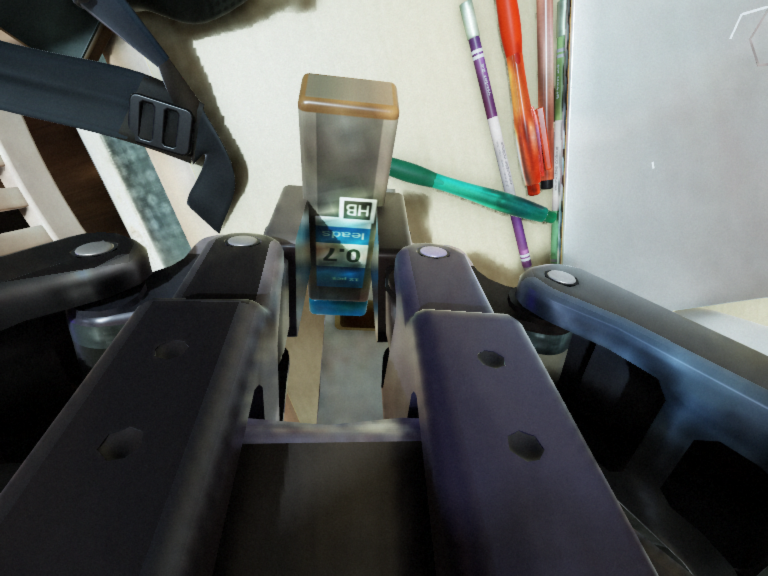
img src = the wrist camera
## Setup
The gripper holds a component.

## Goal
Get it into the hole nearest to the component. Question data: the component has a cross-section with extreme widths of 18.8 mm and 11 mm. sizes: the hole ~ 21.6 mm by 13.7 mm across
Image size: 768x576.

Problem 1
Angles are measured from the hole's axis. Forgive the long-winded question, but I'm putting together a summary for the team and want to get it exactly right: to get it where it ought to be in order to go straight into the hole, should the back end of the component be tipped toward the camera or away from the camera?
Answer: Away
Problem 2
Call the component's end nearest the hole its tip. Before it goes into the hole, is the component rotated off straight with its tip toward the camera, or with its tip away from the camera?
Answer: It's rotated with its tip away from the camera.
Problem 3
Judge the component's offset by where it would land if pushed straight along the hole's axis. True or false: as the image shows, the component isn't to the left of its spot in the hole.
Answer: False
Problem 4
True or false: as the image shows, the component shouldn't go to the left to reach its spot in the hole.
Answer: True
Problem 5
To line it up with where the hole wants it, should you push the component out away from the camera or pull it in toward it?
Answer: Push out
